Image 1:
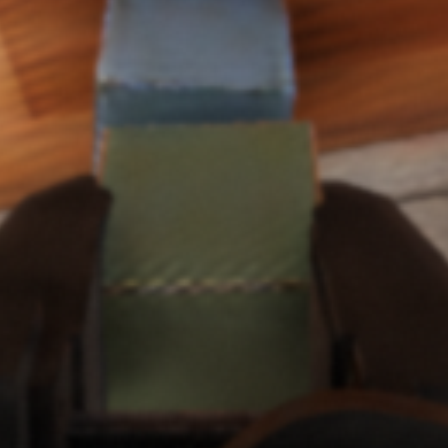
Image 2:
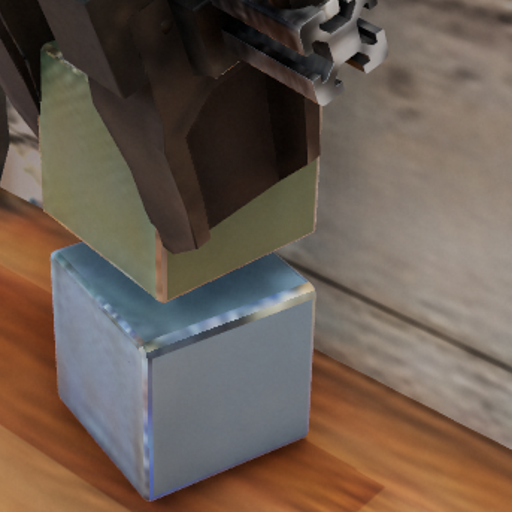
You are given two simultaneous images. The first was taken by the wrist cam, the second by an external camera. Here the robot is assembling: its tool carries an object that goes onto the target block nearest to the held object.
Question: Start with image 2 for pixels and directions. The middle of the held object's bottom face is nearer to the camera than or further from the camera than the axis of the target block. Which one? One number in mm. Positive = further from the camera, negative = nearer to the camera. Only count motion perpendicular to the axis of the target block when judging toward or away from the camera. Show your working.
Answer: Image 2: leading end at (178, 222), target block at (180, 266)
Image 1: leading end at (212, 200), target block at (189, 164)
Let g be the gap along the axis, d the offset away from image 2's camera, and s the offset to the right in image 2
s ≈ -0.3 mm
In image 2 it looks 6.7 mm out along the axis: 0.82 g + 0.58 d = 6.7
In image 1 it looks 3.6 mm across the axis (right is positive): 0.84 d - 0.54 s = 3.6
Solving: g = 5.3 mm, d = 4.1 mm
Answer: 4.1

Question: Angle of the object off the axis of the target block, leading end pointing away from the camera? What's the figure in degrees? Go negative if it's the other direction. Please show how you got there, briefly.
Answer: If it were straight, the object would be seen about 56° from end-on
It's seen about 56° from end-on
Its tail end leans 56 - 56 = 0°
Answer: 0

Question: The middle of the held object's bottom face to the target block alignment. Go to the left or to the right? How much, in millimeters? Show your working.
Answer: Leading end at (178, 222), target block at (180, 266)
Gap along the axis ≈ 5.3 mm
Pushed straight on, it lands at (178, 251)
Its miss has a component of 1.7 px to the left
Scale that way ≈ 6.67 px/mm
Offset = 1.7 / 6.67 = 0.3 mm
Answer: right, 0.3 mm

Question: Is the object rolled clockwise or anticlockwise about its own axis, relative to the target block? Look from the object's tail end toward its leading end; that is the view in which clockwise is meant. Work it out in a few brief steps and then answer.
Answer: Across its leading end, its midline runs from (97, 257) to (253, 189)
Matched to the target block, that would run from (91, 251) to (260, 194)
So it's rolled about 7° anticlockwise
Answer: anticlockwise
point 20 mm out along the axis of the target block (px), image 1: (186, 267)
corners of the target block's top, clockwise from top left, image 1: (93, 79), (296, 91), (278, 242), (90, 232)
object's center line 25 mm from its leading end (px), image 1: (210, 342)
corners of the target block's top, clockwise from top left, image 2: (46, 248), (210, 193), (320, 286), (144, 351)
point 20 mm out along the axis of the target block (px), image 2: (179, 151)
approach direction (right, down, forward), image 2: [0.04, 0.84, 0.55]
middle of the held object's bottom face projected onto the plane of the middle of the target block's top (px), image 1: (212, 175)

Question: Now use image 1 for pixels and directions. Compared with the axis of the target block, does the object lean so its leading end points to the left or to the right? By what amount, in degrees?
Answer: 0°
